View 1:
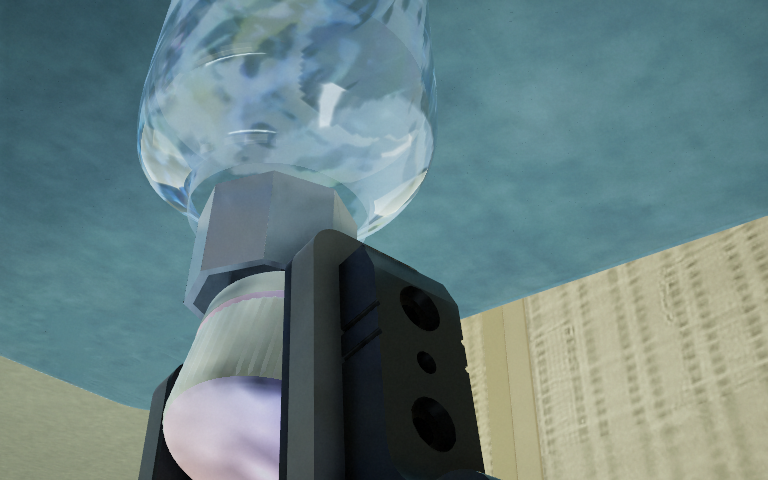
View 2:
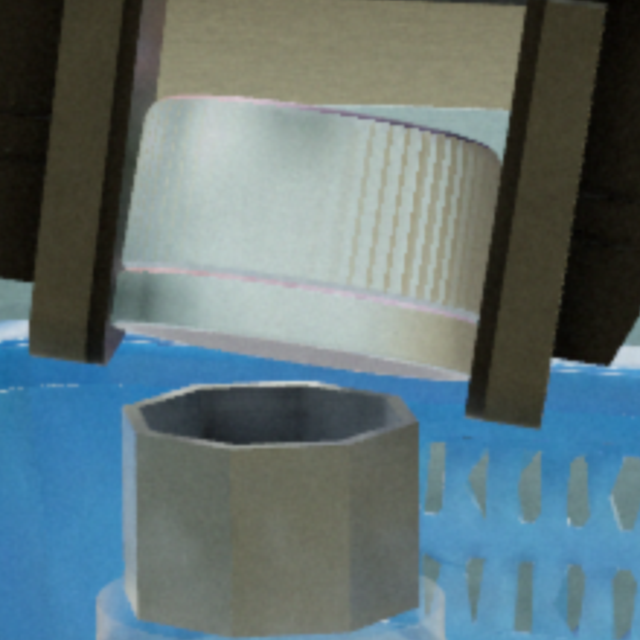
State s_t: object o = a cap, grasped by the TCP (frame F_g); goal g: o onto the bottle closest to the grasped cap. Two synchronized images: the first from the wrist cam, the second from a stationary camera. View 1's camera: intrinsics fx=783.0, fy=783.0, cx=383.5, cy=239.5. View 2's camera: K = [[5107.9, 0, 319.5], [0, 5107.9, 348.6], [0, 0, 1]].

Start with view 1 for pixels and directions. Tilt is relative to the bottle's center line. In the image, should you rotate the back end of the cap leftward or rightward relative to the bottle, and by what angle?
Rightward, 10°
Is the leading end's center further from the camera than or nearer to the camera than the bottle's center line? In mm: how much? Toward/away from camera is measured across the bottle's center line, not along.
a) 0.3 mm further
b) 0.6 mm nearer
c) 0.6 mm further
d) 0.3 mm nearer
c
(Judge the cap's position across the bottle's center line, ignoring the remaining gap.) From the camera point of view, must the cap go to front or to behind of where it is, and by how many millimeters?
To front, 0.6 mm
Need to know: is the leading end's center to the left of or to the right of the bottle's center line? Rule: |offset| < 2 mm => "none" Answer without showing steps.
Right
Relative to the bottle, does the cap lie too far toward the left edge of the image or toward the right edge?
It lies too far toward the right edge.
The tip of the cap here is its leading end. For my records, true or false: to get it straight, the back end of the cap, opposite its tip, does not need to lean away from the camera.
False
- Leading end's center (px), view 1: (304, 349)
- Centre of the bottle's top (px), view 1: (269, 306)
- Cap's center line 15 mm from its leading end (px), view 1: (280, 426)
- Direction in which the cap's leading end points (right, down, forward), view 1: [0.14, -0.61, 0.78]
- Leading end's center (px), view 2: (292, 352)
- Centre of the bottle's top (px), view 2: (269, 414)
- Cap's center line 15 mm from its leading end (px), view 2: (318, 183)
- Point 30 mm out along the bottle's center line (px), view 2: (266, 79)
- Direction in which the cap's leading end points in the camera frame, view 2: [-0.15, 0.99, -0.06]
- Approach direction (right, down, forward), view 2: [0.01, 0.98, 0.22]
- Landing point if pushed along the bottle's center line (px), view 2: (292, 428)
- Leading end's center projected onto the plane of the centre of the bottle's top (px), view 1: (307, 311)
